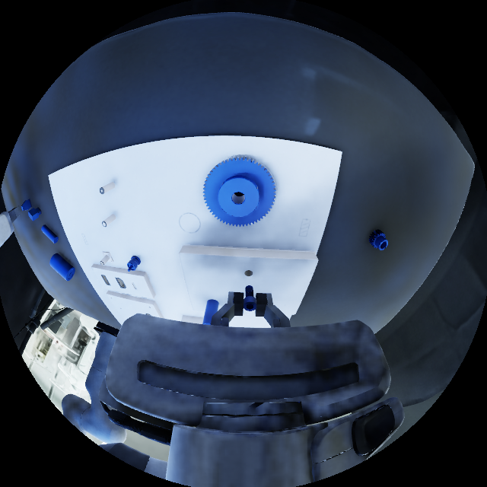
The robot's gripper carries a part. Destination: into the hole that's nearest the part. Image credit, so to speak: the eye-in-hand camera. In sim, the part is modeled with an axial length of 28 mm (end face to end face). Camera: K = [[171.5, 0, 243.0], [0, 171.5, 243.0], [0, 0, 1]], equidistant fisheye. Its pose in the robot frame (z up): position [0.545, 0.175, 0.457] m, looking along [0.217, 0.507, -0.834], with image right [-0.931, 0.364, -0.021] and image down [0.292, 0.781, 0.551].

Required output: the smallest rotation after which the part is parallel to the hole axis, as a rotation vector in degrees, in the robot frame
[-9, 4, 0]
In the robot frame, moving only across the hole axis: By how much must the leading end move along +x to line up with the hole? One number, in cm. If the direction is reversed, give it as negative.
-0.2
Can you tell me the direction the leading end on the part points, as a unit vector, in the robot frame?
[0.07, 0.16, -0.99]
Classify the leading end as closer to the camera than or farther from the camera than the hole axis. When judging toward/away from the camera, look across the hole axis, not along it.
Farther
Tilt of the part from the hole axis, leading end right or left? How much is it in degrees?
Left, 1 degree
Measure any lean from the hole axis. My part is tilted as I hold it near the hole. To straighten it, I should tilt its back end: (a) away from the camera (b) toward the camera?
a
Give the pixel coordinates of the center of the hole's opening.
[248, 273]
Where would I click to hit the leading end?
[249, 287]
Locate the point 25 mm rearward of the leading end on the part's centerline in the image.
[249, 304]
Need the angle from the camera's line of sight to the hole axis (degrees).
43 degrees
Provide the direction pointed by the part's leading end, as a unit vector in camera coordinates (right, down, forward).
[0.01, -0.40, 0.92]
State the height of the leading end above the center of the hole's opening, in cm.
1.5 cm
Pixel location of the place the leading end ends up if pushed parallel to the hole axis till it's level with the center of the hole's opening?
[249, 278]
